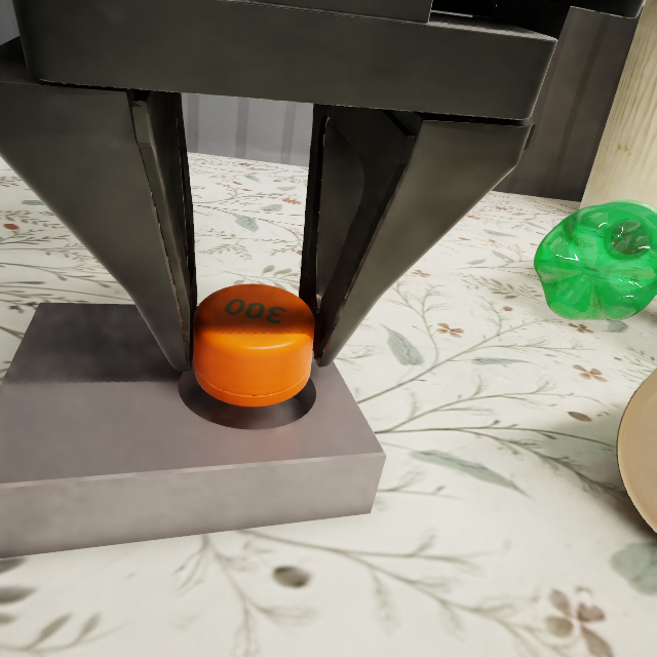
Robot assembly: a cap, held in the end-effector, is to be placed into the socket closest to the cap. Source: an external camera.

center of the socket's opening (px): (249, 385)
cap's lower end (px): (253, 366)
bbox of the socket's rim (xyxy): [177, 351, 316, 429]
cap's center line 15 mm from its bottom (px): (255, 320)
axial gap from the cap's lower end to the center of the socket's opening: 5.0 mm
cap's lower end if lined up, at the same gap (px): (250, 370)
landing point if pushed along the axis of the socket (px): (251, 382)
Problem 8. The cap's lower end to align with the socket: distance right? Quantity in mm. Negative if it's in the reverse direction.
-0.6
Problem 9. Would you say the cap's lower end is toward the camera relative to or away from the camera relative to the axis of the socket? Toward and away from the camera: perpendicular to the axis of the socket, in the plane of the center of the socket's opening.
away
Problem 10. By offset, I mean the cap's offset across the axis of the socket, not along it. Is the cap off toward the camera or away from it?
away
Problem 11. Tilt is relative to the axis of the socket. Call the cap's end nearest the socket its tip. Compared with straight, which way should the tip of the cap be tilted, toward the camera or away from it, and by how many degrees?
Toward the camera, 9°
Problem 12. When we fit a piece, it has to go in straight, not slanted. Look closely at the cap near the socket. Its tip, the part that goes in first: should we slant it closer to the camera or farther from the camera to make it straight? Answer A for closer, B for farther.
A
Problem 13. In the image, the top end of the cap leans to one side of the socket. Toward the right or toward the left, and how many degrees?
Toward the left, 3°
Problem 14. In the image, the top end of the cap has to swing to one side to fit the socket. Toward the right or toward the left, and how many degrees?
Toward the right, 3°
